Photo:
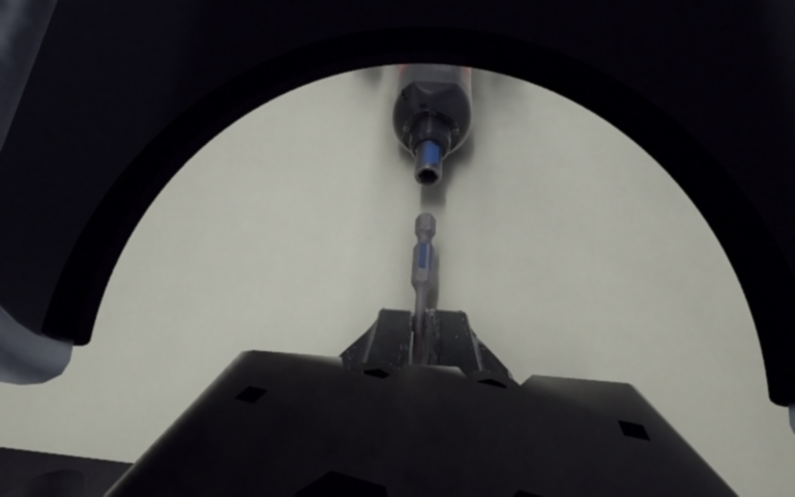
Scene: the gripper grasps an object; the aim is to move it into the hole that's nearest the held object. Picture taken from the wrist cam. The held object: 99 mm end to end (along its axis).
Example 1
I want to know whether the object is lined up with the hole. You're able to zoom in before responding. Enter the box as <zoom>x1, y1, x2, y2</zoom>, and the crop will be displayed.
<zoom>330, 130, 530, 330</zoom>
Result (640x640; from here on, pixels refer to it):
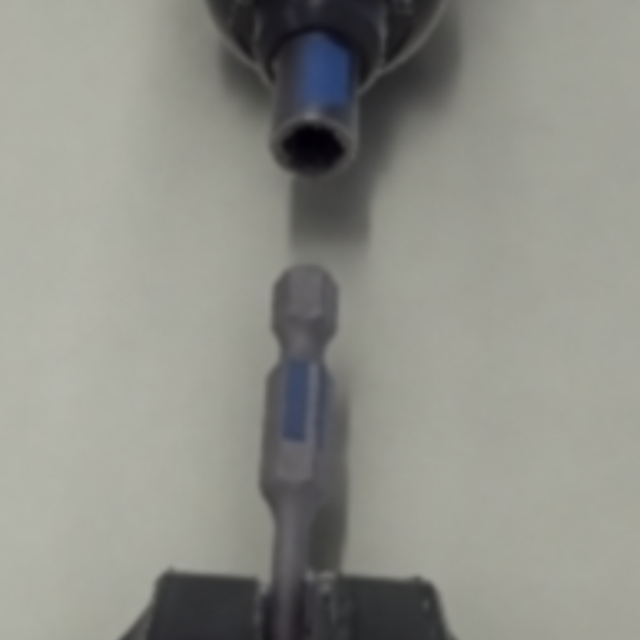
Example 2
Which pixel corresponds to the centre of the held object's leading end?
(306, 277)
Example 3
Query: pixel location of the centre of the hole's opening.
(312, 149)
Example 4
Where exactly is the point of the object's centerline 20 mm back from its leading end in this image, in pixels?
(297, 441)
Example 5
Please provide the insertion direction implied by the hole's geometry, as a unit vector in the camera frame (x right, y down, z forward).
[0.09, -0.82, 0.57]
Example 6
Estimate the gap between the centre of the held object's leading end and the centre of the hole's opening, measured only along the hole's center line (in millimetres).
19
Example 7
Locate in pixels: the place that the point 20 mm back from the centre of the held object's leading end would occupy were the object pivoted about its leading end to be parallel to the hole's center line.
(296, 431)
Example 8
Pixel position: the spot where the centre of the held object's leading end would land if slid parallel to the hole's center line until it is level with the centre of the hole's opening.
(314, 153)
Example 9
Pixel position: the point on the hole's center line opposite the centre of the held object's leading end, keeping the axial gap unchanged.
(304, 273)
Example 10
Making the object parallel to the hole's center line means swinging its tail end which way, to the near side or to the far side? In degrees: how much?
6° to the near side
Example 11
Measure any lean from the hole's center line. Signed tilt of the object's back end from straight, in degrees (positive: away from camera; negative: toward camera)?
+6°
